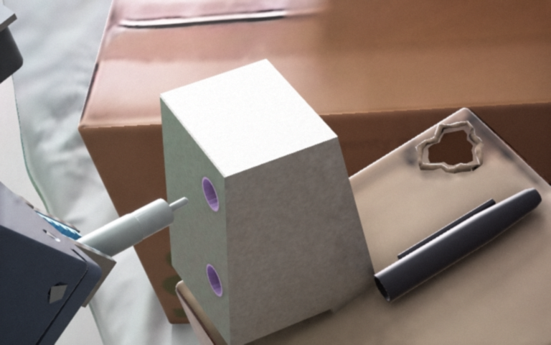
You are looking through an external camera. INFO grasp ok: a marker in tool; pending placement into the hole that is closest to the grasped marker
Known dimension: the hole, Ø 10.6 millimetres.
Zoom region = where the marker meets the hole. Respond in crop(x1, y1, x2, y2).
crop(100, 120, 260, 280)
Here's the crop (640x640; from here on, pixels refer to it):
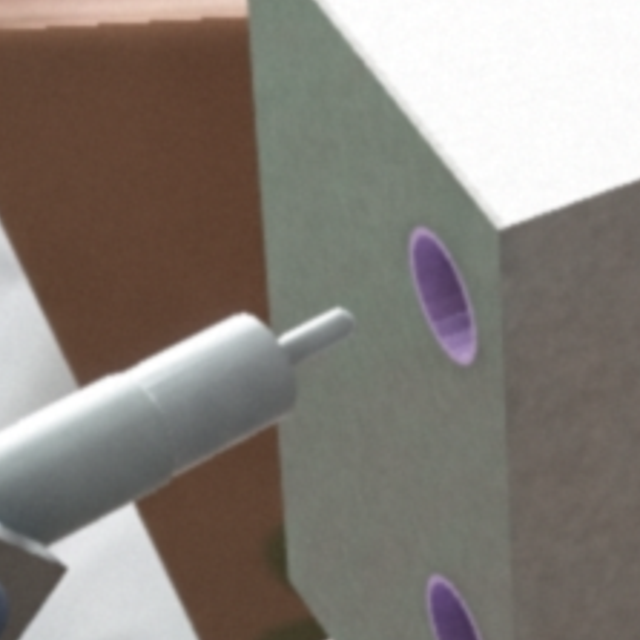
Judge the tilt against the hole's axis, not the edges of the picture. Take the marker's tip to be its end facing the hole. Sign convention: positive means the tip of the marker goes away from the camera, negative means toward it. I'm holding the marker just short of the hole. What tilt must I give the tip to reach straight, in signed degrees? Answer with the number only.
-14
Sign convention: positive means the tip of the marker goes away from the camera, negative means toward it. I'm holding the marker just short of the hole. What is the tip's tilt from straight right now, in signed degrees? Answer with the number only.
14
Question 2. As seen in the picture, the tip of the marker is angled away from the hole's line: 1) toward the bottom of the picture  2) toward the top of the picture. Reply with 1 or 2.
2
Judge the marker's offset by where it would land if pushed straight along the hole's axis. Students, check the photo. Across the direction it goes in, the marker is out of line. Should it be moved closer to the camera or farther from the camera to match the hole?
Farther
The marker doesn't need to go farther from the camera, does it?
Yes, it does.
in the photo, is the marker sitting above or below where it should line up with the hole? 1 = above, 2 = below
1
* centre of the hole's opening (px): (442, 296)
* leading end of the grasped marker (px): (351, 319)
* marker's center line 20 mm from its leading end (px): (158, 420)
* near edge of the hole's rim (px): (462, 289)
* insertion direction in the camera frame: [0.88, -0.32, 0.36]
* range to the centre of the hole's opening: 46.9 cm
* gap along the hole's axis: 9.5 mm
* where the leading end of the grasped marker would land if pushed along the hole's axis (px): (456, 280)
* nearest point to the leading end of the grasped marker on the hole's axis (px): (337, 334)
